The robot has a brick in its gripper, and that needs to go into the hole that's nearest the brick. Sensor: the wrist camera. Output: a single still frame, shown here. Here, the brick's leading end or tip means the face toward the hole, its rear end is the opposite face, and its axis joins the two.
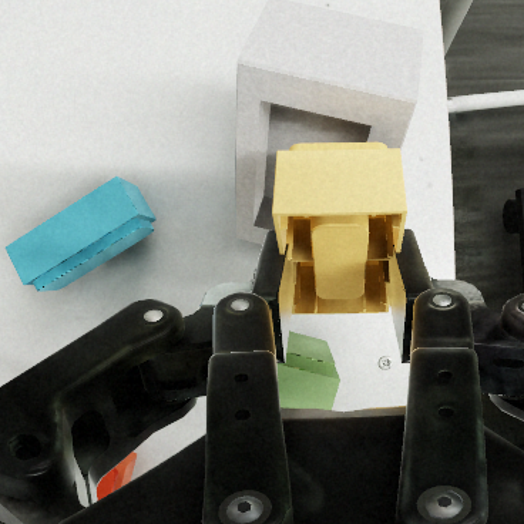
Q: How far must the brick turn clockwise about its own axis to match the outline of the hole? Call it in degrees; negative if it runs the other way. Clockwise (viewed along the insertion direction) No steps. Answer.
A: 8

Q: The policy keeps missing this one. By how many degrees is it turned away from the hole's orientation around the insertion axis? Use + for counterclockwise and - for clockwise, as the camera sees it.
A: 8°

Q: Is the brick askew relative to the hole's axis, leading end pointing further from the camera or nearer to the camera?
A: Nearer

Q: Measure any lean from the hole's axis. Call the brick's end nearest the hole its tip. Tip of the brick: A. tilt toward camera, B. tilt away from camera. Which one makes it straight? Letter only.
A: B

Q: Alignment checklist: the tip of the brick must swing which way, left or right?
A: right

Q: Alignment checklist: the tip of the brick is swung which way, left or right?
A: left

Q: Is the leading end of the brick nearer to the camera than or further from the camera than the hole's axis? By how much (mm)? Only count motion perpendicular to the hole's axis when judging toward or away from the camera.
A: 2.9 mm nearer

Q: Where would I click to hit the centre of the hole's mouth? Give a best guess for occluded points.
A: (305, 183)

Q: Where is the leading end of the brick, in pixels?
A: (338, 203)

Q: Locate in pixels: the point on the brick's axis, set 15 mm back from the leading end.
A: (339, 245)

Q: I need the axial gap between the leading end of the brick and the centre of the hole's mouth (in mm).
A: 6.2

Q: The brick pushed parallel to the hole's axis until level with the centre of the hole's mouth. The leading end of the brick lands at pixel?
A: (342, 187)

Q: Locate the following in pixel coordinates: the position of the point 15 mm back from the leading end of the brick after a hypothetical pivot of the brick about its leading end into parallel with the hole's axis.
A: (329, 243)
